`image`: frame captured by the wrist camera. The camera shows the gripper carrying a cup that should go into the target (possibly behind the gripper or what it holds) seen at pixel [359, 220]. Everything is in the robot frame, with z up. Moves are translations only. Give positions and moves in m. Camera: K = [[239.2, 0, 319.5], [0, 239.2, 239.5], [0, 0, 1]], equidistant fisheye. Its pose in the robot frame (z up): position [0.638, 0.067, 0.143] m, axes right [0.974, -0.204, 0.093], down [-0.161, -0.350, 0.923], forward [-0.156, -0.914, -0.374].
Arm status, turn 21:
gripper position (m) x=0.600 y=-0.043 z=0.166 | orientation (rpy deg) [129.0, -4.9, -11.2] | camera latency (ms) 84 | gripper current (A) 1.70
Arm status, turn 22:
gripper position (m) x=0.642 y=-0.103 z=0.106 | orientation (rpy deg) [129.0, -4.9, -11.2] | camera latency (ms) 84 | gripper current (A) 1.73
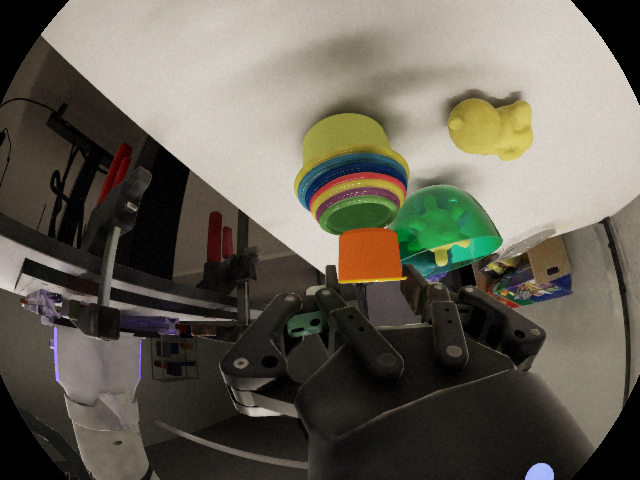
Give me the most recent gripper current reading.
1.73 A
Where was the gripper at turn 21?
x=0.600 y=-0.043 z=0.166
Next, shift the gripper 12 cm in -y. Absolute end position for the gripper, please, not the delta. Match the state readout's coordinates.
x=0.642 y=-0.223 z=0.106
